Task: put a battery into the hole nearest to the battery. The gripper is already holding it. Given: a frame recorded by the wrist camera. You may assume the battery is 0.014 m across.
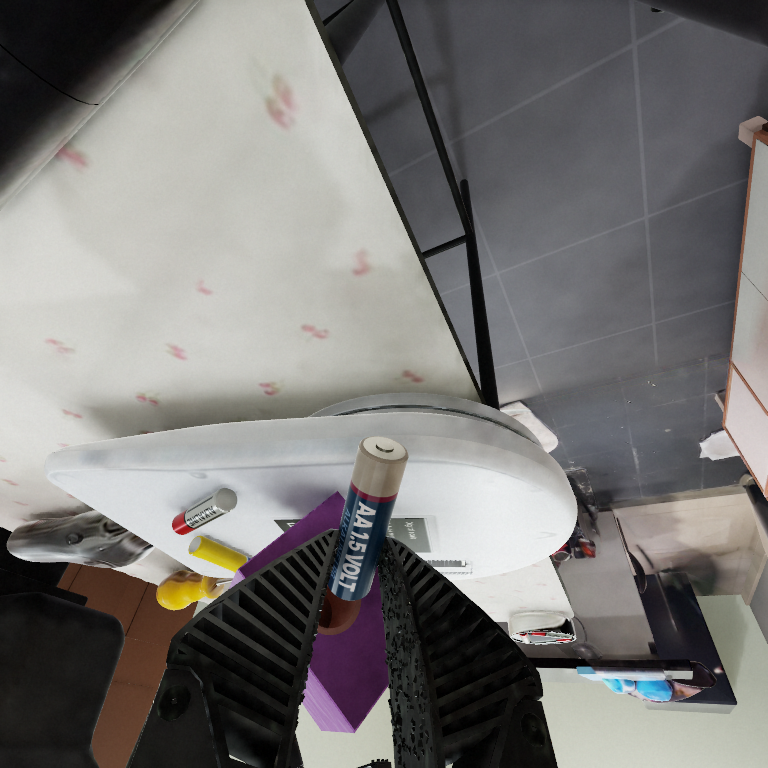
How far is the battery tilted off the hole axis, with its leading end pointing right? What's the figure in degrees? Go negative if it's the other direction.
6
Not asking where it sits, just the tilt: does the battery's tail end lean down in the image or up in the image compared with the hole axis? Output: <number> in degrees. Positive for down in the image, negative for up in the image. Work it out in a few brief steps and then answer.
Leading end at [348, 583]
50 mm back along its center line: [385, 445]
If it were straight, that would be at [418, 529]
The difference has a component of 90.9 px up in the image
At about 3.72 px/mm, that's 90.9 / 3.72 = 24.4 mm
Its tail end leans asin(24.4 / 50) = 29° that way, so its leading end points down in the image
=> -29
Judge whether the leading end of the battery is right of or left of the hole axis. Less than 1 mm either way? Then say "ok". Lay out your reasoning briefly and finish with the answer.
Leading end at [348, 583], hole at [331, 597]
Gap along the axis ≈ 20.0 mm
Pushed straight in, it lands at [330, 597]
Its miss has a component of 0.6 px left
Scale that way ≈ 2.77 px/mm
Offset = 0.6 / 2.77 = 0.2 mm
=> ok
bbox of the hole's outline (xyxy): [304, 569, 356, 628]
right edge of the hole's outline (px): [356, 600]
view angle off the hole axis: 19 degrees
